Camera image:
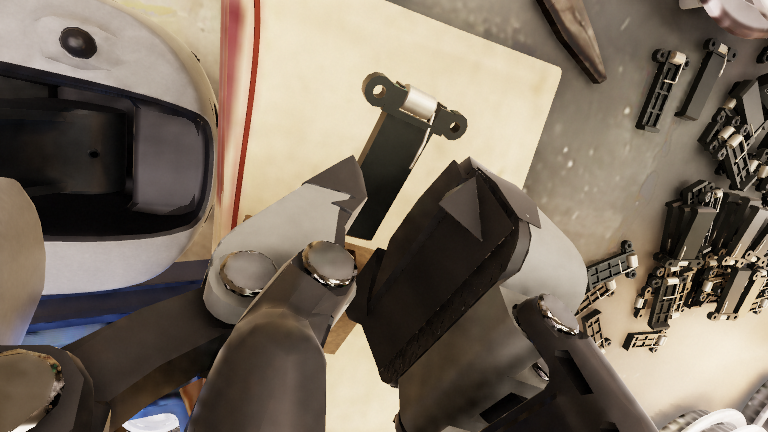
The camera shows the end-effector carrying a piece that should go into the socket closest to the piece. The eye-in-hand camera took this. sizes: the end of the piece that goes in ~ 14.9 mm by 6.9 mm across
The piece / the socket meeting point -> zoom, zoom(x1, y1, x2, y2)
zoom(250, 100, 490, 340)
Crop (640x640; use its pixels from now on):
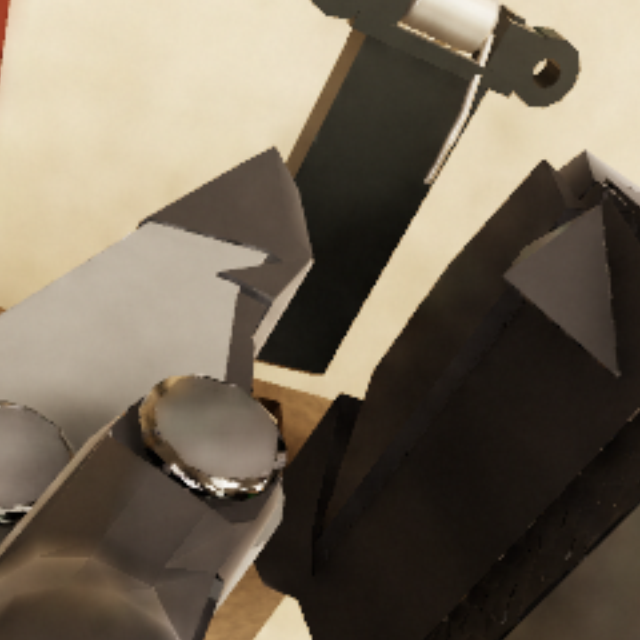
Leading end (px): x=257, y=354
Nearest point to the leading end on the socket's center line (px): x=255, y=353
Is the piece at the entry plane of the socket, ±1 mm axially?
No
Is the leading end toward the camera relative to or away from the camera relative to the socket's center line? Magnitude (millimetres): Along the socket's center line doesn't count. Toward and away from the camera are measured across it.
0.1 mm away
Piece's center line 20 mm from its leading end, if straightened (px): x=332, y=225
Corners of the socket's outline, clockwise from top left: x=158, y=368, x=280, y=402, x=286, y=451, x=156, y=419
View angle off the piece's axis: 59 deg
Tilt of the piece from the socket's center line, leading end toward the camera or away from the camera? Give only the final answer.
Toward
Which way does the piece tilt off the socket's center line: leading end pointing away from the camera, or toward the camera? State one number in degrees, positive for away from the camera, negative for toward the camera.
-5
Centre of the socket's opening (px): x=222, y=410
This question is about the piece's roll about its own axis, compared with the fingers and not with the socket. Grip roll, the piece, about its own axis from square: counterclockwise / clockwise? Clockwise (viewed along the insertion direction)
Counterclockwise
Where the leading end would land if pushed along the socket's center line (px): x=224, y=411
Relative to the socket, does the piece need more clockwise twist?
Yes.
